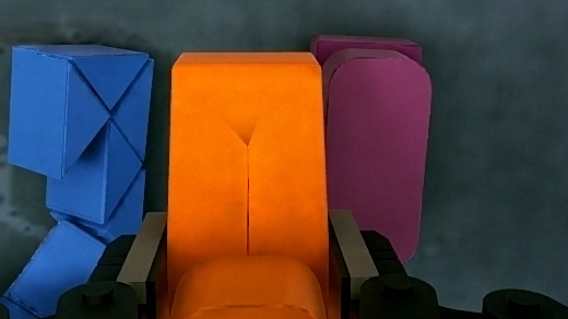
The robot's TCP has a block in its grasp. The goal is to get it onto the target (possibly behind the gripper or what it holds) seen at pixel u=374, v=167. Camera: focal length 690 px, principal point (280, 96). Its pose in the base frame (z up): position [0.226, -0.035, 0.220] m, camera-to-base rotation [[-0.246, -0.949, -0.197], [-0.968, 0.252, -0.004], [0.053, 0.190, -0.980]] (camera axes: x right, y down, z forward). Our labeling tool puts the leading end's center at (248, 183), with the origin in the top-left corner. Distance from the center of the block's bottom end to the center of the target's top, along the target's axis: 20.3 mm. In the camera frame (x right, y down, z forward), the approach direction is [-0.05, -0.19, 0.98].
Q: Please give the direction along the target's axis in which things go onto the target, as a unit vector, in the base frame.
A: [0.00, 0.00, -1.00]

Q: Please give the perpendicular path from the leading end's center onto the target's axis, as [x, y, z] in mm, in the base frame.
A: [-11.1, -32.9, 0.0]

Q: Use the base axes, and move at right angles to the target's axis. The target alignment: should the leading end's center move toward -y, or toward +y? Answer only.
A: -y

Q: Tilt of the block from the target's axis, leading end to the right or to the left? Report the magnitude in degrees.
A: right, 1°

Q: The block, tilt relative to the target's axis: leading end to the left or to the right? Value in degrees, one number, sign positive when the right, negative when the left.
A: 1

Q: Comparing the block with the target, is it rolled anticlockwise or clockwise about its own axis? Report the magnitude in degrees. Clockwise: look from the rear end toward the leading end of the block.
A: anticlockwise, 3°

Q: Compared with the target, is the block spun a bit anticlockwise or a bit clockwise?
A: anticlockwise

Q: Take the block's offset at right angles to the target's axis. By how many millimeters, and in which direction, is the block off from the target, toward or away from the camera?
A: 13.6 mm toward the camera

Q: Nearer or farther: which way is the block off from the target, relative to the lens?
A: Nearer

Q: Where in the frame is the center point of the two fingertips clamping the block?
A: (249, 264)

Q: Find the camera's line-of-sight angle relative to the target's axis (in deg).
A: 20°

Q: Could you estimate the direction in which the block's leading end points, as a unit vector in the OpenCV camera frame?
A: [-0.04, -0.19, 0.98]

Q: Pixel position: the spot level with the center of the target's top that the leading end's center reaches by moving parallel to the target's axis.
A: (248, 159)
